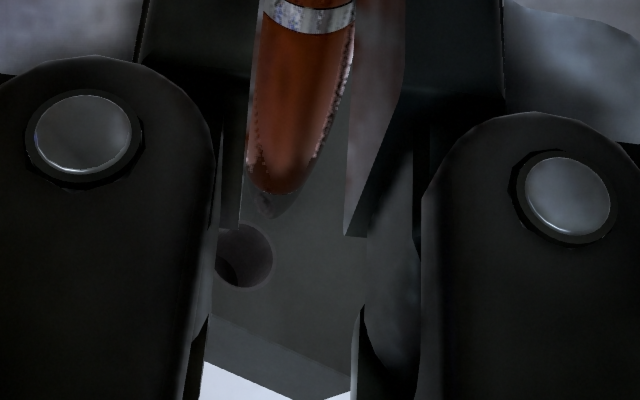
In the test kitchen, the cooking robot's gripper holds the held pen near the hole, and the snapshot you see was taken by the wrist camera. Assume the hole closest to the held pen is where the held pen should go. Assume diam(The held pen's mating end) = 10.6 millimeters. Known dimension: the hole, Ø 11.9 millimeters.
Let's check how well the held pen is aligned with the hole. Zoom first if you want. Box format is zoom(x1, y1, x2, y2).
zoom(170, 80, 450, 360)
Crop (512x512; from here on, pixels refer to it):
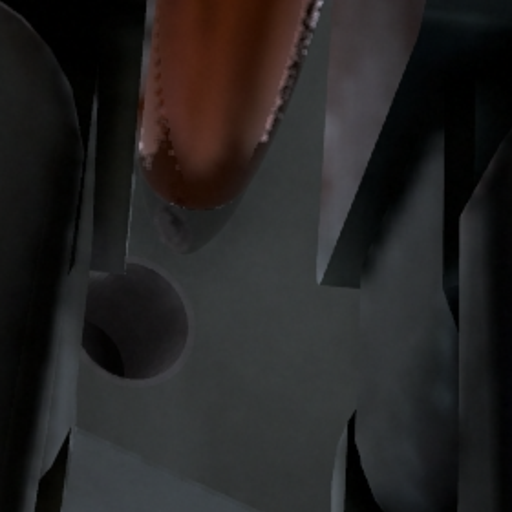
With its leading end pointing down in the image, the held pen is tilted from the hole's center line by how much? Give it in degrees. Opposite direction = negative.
3.1
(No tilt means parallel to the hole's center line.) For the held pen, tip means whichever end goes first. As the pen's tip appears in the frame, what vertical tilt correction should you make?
Tip tilted up
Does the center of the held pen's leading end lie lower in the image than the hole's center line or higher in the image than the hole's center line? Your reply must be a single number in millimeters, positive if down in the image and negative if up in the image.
-6
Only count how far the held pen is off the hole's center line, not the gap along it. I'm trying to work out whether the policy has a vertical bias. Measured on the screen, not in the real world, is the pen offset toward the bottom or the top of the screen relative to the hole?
Top
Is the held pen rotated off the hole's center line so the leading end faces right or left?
Right
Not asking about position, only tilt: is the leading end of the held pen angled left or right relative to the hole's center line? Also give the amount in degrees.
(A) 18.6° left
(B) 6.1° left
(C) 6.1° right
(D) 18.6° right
D
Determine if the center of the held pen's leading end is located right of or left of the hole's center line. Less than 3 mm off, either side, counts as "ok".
ok
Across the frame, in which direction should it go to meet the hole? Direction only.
left
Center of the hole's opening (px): (131, 320)
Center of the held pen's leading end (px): (182, 238)
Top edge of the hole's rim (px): (134, 263)
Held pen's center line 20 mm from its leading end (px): (204, 127)
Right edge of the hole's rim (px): (188, 329)
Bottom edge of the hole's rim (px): (129, 379)
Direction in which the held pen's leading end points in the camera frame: [-0.15, 0.46, 0.88]
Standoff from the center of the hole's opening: 9 mm
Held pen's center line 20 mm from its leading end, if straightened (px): (280, 150)
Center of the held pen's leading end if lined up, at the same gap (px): (166, 290)
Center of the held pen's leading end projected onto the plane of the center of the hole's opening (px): (146, 269)
